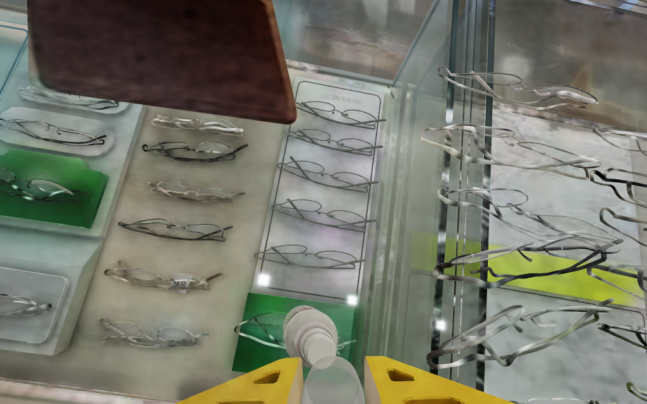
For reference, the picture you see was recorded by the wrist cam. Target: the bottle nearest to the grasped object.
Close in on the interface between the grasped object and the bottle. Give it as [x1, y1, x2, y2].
[280, 304, 380, 404]
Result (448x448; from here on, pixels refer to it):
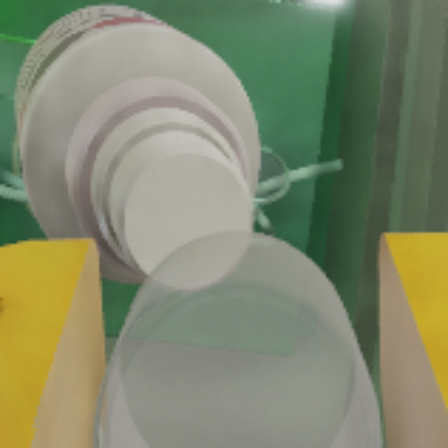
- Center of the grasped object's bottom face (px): (237, 359)
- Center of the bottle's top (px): (186, 220)
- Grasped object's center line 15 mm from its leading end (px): (237, 402)
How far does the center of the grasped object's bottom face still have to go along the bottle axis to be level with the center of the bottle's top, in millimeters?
Hard to tell from nearly end-on: about 22 to 39 mm. A side view would help.
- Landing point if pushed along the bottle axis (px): (187, 263)
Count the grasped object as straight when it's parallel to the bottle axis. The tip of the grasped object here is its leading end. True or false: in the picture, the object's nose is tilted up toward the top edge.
False
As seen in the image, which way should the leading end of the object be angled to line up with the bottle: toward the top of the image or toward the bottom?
top
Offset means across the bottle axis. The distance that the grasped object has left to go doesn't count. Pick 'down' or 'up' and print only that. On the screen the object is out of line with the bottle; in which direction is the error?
down
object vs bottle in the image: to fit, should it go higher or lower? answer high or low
high
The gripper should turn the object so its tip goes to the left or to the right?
So the tip goes to the left.
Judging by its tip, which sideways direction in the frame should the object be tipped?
Left
